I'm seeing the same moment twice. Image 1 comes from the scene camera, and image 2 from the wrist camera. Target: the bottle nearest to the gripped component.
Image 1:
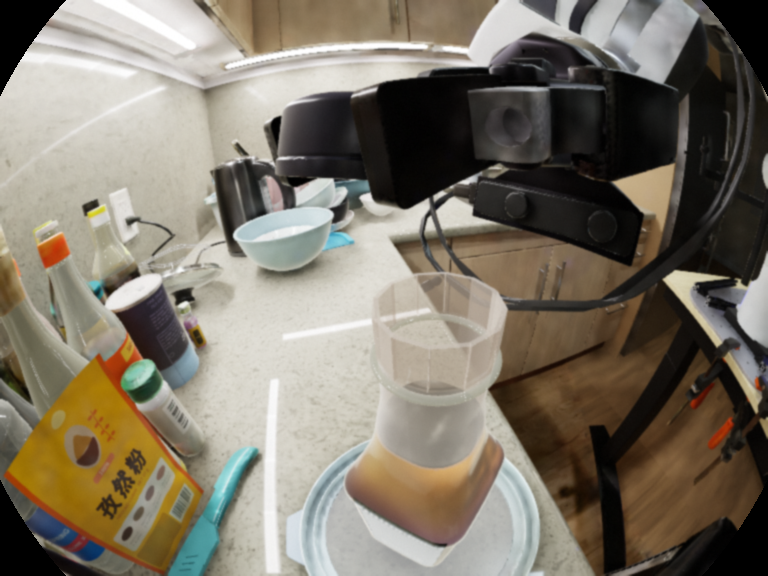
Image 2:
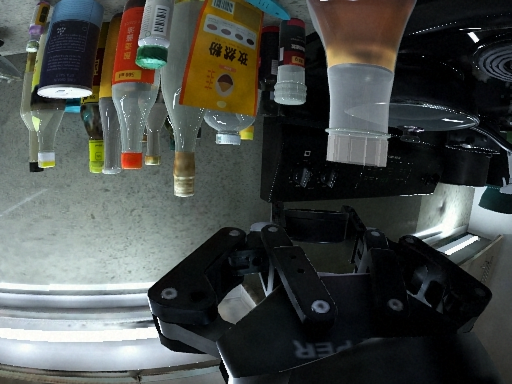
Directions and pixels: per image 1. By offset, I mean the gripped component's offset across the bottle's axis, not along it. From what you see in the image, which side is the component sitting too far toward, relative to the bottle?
The left

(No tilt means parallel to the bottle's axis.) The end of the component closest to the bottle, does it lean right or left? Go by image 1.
It leans left.

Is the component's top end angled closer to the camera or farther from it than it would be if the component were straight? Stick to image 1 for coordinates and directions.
It's angled farther from the camera.

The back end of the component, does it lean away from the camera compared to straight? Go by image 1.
Yes

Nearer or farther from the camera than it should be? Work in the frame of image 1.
farther

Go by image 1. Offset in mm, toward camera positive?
-10.7 mm

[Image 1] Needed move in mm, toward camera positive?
10.7 mm
